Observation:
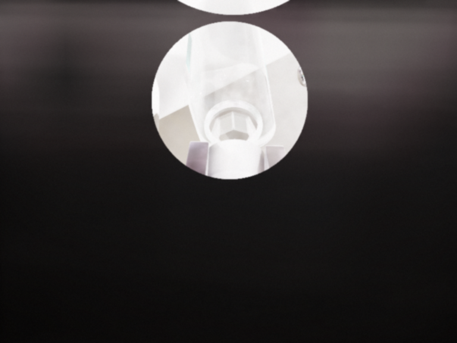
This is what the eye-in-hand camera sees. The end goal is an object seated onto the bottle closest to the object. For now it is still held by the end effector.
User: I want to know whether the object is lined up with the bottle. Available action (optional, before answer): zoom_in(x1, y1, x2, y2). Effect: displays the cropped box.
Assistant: zoom_in(170, 90, 290, 210)
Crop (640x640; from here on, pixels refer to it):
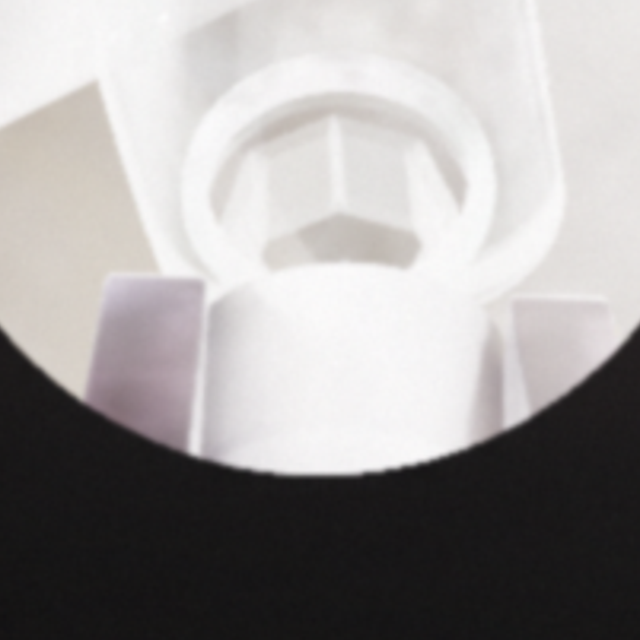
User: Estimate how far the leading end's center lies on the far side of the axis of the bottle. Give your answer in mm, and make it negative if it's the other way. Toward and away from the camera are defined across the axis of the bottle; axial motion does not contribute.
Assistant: 0
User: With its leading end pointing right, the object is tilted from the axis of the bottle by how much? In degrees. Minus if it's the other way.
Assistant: 3
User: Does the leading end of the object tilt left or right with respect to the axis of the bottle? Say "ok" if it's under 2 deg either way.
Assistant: Right
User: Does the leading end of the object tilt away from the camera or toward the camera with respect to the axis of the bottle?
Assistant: Toward
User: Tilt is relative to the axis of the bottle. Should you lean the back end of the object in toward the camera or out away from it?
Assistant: toward
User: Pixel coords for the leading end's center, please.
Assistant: (345, 360)
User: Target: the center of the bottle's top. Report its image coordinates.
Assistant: (344, 297)
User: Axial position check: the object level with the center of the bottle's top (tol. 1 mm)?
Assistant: No
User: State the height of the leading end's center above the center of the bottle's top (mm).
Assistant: 8 mm
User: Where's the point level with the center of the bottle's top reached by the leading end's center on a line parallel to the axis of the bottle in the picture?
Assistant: (341, 294)
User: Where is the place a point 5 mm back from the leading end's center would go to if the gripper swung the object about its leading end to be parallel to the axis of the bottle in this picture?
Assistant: (347, 403)
